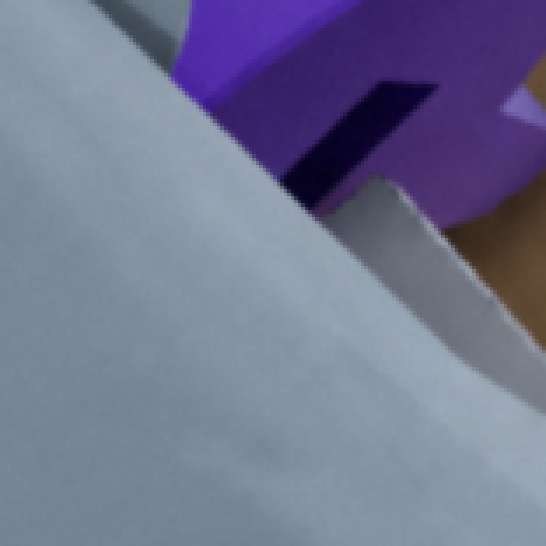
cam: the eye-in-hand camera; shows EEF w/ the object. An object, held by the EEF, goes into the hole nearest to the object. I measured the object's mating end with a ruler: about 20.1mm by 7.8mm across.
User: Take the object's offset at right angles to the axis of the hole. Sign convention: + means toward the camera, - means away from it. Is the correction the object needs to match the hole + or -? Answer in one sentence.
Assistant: The correction is +.
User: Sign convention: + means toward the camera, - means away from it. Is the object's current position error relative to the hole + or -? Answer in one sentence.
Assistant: The error is -.
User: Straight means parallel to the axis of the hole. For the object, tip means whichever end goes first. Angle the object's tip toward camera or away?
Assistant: toward
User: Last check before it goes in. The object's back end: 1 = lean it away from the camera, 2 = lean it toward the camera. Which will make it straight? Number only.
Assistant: 1
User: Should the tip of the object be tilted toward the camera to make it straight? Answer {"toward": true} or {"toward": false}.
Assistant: {"toward": true}
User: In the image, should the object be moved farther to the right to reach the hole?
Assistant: Yes
